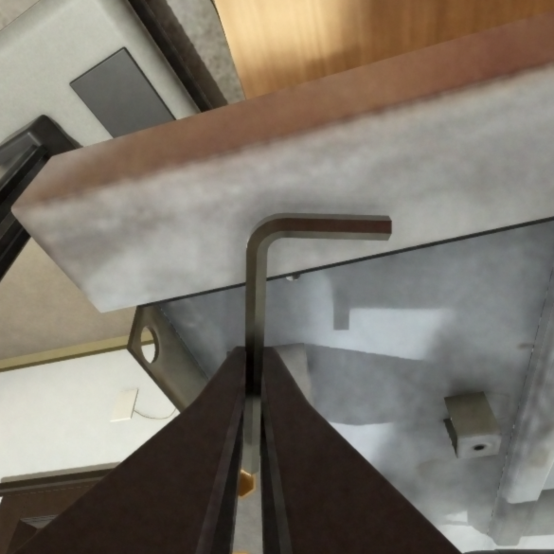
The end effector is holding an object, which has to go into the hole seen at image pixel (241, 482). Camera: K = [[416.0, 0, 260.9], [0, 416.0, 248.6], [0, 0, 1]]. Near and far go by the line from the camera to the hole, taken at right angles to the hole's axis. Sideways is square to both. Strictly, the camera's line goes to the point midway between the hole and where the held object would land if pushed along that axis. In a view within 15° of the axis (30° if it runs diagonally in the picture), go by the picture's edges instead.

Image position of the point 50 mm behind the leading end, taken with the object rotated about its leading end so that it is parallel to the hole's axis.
(210, 375)
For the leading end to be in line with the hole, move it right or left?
Left
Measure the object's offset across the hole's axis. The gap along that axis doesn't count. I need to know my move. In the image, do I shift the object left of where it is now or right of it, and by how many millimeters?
Left of it, 5 mm
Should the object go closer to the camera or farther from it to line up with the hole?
Farther
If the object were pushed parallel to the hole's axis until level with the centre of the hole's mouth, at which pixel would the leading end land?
(263, 494)
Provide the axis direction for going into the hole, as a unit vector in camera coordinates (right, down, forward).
[0.17, 0.75, 0.63]
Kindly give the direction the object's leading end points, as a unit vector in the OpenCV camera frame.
[-0.04, 0.88, 0.47]
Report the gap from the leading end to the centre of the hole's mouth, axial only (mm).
22 mm
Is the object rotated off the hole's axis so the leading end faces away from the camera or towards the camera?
Towards
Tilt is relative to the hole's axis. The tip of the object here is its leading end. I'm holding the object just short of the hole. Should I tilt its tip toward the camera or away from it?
Away from the camera.
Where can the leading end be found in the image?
(251, 467)
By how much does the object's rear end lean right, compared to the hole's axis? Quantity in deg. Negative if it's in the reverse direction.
16.3
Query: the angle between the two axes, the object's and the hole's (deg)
17.0°
